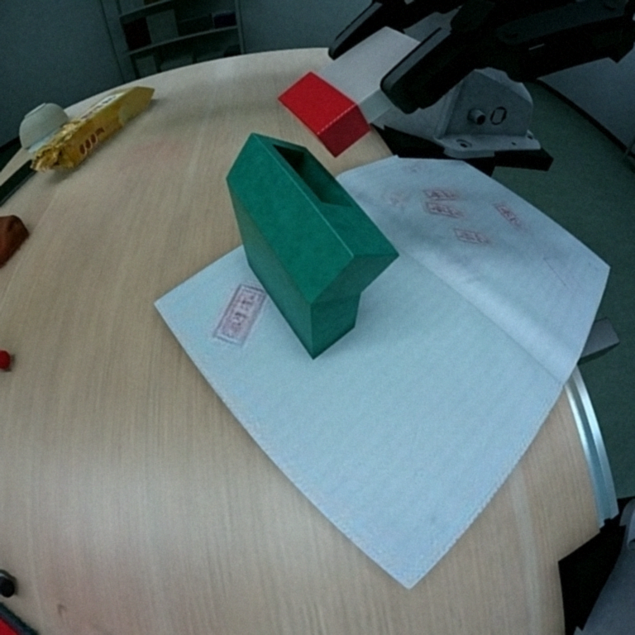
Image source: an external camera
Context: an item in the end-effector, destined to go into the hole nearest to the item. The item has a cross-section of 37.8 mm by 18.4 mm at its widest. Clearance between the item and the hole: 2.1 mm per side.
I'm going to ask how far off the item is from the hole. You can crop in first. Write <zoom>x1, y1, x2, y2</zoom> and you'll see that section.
<zoom>150, 0, 460, 310</zoom>
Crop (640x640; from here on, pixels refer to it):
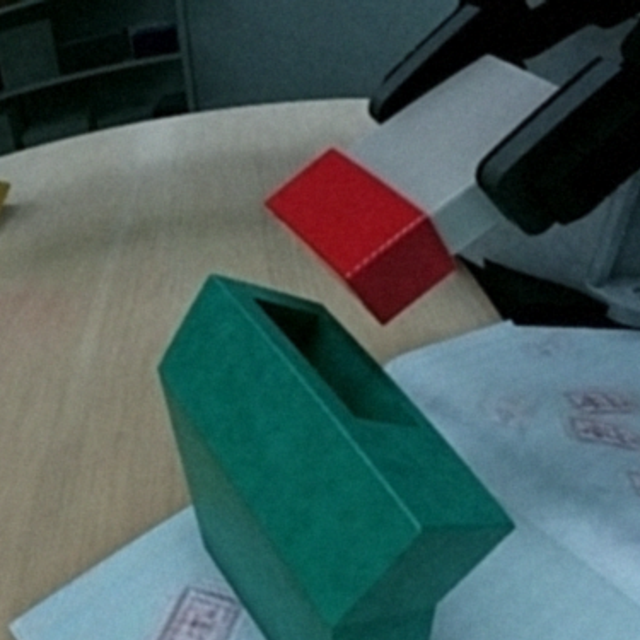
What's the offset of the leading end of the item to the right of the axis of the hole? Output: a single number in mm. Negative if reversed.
-15.0
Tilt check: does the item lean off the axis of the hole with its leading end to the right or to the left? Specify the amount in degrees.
14° left
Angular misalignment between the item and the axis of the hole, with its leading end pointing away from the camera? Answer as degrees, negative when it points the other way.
-15
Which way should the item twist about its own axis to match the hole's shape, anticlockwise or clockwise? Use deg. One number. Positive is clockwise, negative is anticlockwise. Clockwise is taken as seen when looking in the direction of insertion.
-5
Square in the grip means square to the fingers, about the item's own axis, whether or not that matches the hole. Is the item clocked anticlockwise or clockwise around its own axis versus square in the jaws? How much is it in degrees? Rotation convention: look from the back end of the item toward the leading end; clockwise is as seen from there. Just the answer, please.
0°
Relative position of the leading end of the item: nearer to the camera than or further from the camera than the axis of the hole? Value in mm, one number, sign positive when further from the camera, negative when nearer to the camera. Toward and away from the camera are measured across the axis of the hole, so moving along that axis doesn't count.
7.8
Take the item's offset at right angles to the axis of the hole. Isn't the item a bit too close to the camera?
No
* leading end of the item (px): [320, 261]
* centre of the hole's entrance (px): [335, 359]
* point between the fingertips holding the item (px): [464, 148]
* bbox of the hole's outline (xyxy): [251, 296, 422, 428]
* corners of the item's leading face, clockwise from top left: [261, 202], [345, 280], [384, 328], [301, 246]
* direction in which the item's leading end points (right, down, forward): [-0.75, 0.58, 0.31]
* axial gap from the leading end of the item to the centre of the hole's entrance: 14.8 mm
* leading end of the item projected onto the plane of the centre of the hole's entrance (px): [284, 313]
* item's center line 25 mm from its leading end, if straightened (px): [388, 169]
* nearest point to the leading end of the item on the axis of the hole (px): [375, 306]
